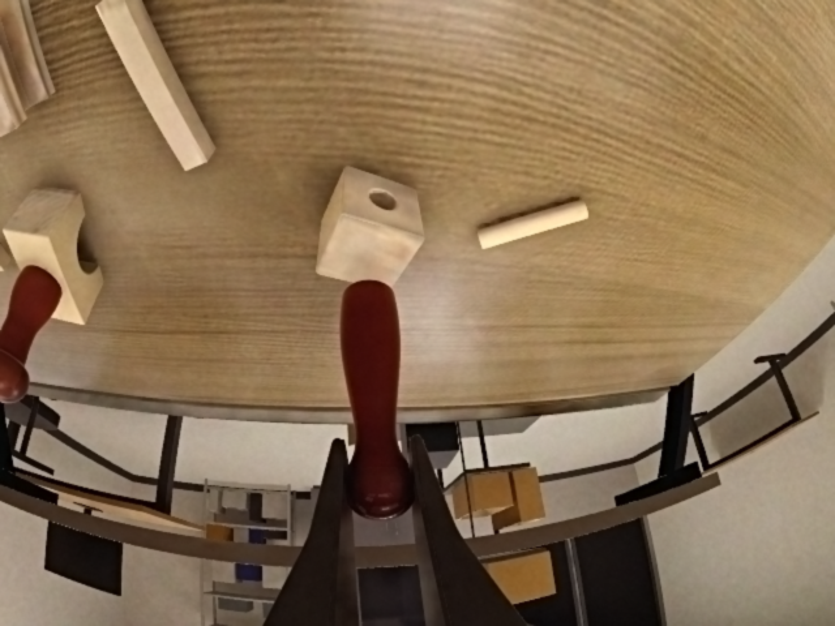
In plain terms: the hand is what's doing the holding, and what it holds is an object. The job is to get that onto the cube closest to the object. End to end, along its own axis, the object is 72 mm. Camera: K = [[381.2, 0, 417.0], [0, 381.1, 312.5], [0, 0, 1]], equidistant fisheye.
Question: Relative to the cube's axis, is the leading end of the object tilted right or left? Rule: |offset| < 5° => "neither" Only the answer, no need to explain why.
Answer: neither

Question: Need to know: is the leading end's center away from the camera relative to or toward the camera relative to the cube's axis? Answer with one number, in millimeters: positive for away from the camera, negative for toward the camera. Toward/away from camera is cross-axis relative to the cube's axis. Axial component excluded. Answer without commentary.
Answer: 7.6

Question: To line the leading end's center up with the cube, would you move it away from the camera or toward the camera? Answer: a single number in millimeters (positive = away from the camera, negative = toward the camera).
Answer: -7.6

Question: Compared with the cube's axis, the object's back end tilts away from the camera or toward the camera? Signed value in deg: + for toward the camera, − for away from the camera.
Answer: 1
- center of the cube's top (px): (367, 258)
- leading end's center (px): (368, 296)
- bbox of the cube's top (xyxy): [314, 214, 426, 293]
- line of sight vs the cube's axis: 45°
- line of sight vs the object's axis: 50°
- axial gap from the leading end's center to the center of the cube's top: 10.5 mm
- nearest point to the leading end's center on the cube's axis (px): (368, 281)
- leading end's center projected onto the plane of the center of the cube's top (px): (368, 273)
